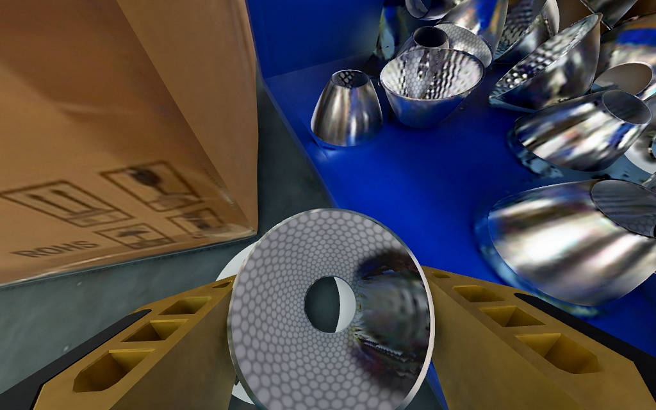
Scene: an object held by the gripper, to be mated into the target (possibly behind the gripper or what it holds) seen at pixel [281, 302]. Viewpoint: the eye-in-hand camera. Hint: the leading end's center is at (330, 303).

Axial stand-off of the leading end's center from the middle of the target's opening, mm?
Unclear when looking along the axis: probably 1 to 16 mm. A side view would settle it.
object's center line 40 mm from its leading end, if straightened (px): (330, 289)
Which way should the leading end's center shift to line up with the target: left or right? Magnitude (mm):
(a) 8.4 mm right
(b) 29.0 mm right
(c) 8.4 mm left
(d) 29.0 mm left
d
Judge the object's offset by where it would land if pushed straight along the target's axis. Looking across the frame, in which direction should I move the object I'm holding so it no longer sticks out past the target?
To the left.
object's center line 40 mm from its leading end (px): (330, 298)
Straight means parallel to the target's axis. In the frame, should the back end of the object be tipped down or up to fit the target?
up
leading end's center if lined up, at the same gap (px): (279, 301)
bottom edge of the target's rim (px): (272, 383)
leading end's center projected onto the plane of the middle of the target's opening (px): (330, 304)
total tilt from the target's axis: 5°
